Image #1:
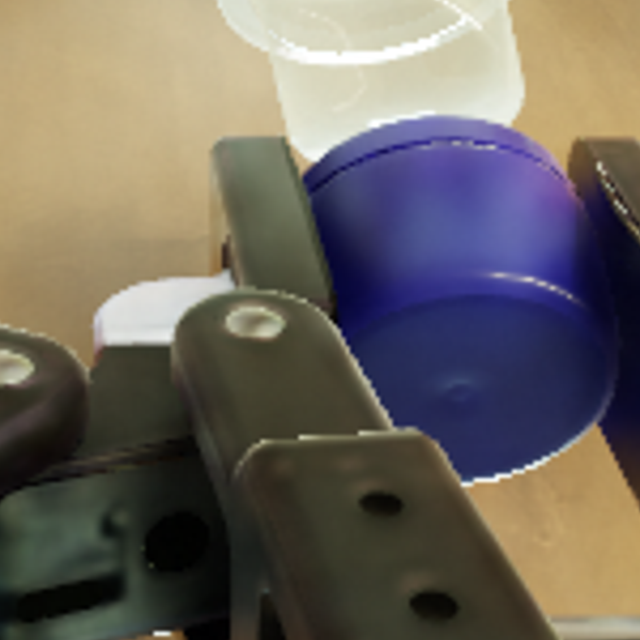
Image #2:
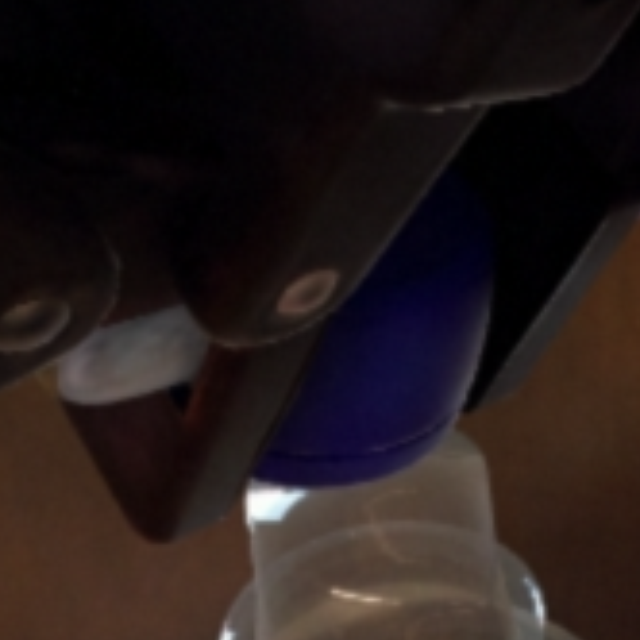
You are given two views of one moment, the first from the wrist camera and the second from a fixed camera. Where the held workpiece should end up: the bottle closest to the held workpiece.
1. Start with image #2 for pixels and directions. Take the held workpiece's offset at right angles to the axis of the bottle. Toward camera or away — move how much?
5 mm toward the camera.
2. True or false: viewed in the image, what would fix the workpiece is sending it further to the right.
True
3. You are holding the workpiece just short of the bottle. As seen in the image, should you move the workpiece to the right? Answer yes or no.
Yes
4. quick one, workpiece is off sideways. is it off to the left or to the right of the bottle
to the left
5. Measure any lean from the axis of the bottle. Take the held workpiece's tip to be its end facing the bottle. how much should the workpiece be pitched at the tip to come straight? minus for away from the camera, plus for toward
+9.8°
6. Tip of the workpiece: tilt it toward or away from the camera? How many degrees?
Toward, 9.8°
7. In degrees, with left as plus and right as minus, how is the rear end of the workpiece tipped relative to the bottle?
-10.4°
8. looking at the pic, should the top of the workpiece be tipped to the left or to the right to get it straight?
left
